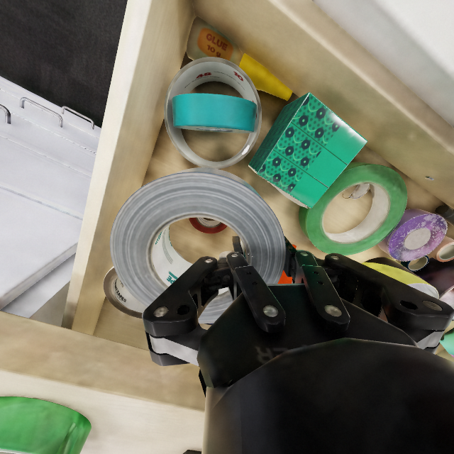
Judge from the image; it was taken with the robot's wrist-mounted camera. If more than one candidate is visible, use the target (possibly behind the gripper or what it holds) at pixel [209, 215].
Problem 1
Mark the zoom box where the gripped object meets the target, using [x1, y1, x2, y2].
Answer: [80, 100, 320, 340]
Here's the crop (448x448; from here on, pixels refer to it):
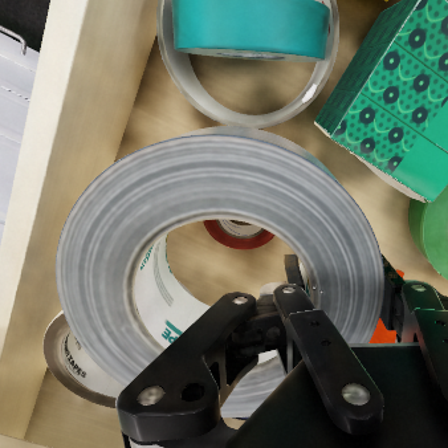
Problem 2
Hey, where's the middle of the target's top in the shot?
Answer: [242, 215]
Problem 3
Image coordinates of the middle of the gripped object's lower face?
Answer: [234, 254]
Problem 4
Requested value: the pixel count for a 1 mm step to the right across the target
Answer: 1.5
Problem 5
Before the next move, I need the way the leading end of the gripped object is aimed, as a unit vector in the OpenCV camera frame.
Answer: [-0.01, -0.38, 0.93]
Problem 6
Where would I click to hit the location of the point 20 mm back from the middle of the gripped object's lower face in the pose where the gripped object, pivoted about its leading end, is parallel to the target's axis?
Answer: [230, 273]
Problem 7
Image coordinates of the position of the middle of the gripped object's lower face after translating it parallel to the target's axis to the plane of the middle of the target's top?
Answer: [239, 226]
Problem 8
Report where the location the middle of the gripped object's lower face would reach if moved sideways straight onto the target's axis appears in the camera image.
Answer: [237, 241]
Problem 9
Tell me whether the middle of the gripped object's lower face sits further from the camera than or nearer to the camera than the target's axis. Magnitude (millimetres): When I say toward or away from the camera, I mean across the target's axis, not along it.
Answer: 8.6 mm further
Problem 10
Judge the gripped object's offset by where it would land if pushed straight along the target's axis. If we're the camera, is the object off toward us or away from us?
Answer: away from us
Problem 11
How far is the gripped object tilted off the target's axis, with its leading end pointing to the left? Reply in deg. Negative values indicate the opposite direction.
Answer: -1.1
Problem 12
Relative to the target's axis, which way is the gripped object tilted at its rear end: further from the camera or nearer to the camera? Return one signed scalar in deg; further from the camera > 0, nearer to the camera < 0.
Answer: -4.1
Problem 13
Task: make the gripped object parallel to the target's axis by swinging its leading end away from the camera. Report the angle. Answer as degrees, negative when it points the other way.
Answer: -4.1
